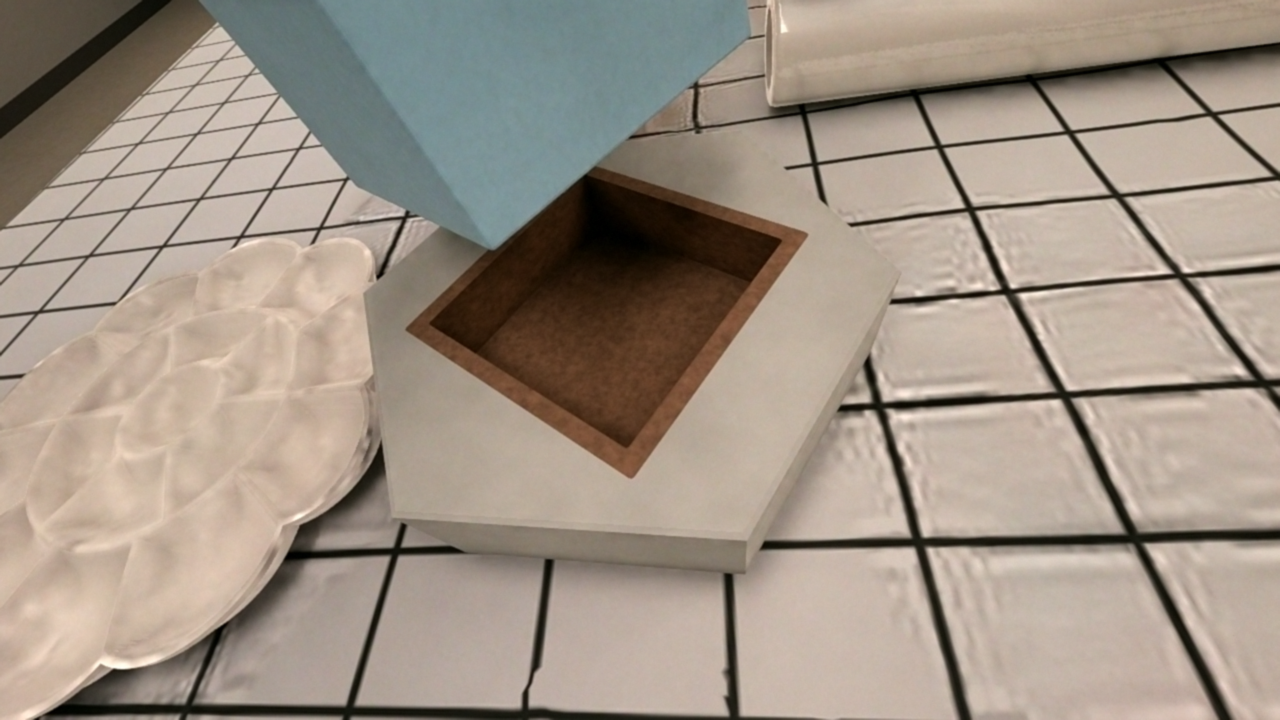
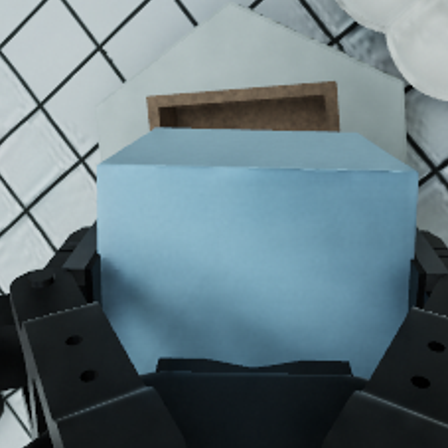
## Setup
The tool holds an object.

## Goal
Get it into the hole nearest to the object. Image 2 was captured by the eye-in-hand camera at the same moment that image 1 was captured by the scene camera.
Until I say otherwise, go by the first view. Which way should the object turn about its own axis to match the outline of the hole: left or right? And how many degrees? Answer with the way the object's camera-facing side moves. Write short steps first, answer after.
Across its leading end, its midline runs from (410, 214) to (636, 43)
Matched to the hole, that would run from (418, 217) to (625, 44)
So it's rolled about 6° left
Answer: 6 degrees right
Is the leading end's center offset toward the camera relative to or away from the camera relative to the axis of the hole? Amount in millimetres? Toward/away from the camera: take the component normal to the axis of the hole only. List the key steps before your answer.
The first view: leading end at (534, 121), hole at (601, 282)
The second view: leading end at (254, 228), hole at (245, 185)
Let g be the gap along the axis, d the offset away from the first view's camera, and s the offset to the right in the first view
s ≈ -2.3 mm
In the first view it looks 39.4 mm out along the axis: 0.7 g + 0.71 d + 0.01 s = 39.4
In the second view it looks 13.0 mm across the axis (right is positive): 0.98 d + 0.19 s = 13.0
Solving: g = 42.4 mm, d = 13.7 mm
Answer: 13.7 mm away
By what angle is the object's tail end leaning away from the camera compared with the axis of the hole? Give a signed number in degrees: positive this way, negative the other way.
+10
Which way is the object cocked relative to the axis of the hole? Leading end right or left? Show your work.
Leading end at (534, 121)
20 mm back along its center line: (485, 24)
If it were straight, that would be at (498, 24)
The difference has a component of 12.4 px left
At about 5.06 px/mm, that's 12.4 / 5.06 = 2.5 mm
Its tail end leans asin(2.5 / 20) = 7° that way, so its leading end points right
Answer: right
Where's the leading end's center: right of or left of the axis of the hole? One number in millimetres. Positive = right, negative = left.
-2.3
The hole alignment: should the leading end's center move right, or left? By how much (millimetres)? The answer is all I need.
2.3 mm right
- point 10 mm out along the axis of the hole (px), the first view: (592, 257)
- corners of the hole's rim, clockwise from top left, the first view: (427, 323), (584, 173), (783, 239), (628, 449)
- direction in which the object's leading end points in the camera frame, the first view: [0.33, 0.62, 0.71]
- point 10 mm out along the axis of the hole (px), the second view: (240, 190)
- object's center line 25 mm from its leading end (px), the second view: (254, 252)
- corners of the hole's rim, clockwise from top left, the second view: (157, 107), (325, 94), (337, 266), (174, 266)
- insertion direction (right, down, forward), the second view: [0.23, -0.15, 0.96]
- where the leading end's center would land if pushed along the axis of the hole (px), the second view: (274, 198)
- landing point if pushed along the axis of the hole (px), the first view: (583, 254)
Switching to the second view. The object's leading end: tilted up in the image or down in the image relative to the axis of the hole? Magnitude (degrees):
1 degree down
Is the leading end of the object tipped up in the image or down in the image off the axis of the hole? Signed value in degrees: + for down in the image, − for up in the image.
+1
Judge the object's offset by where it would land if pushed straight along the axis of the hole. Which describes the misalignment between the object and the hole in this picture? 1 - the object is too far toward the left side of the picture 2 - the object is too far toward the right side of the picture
2
